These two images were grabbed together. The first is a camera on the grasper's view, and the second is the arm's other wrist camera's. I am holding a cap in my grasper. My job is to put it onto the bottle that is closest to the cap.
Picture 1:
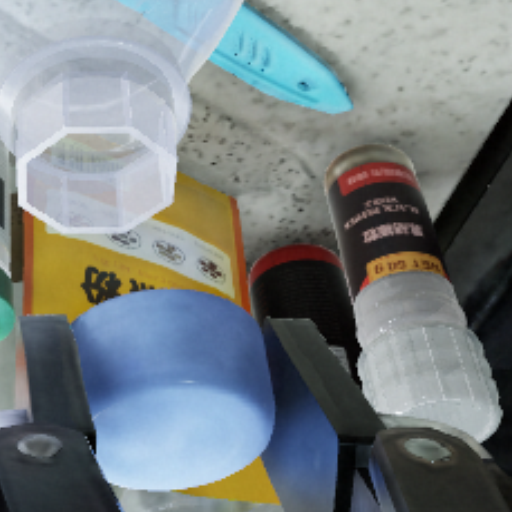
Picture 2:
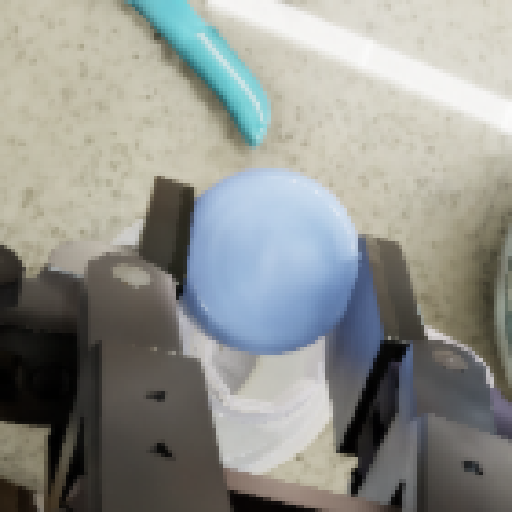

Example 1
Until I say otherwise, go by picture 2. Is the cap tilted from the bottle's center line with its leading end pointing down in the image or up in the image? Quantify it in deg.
Up, 1 degree
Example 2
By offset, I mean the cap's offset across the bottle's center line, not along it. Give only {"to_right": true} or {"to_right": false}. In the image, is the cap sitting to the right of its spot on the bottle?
{"to_right": false}
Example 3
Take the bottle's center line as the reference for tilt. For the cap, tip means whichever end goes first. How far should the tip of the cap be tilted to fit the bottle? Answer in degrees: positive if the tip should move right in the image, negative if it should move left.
-2°
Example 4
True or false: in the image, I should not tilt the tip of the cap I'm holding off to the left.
False
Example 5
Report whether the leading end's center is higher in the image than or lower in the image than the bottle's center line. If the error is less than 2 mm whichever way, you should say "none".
Higher
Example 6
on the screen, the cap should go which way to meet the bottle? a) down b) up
a
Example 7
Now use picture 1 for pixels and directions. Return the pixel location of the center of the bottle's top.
(95, 182)
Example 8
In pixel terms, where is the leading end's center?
(158, 353)
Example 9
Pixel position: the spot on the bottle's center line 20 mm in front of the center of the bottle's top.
(102, 283)
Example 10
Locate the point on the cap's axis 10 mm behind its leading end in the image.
(165, 409)
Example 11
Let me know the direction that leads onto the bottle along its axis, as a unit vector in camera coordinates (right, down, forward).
[0.01, -0.70, 0.71]
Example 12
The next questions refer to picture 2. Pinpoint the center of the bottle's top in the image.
(268, 350)
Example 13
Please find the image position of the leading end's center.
(258, 263)
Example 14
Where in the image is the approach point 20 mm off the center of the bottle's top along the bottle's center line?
(288, 354)
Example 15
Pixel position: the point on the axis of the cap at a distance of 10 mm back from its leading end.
(266, 261)
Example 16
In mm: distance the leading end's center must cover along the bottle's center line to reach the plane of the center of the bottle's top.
22 mm
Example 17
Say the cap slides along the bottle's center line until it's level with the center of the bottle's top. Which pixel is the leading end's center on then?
(238, 269)
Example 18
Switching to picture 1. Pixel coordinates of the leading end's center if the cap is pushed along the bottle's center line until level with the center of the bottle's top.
(146, 242)
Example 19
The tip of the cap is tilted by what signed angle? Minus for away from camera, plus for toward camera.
-2°
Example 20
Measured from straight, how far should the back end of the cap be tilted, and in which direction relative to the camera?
2°, away from the camera
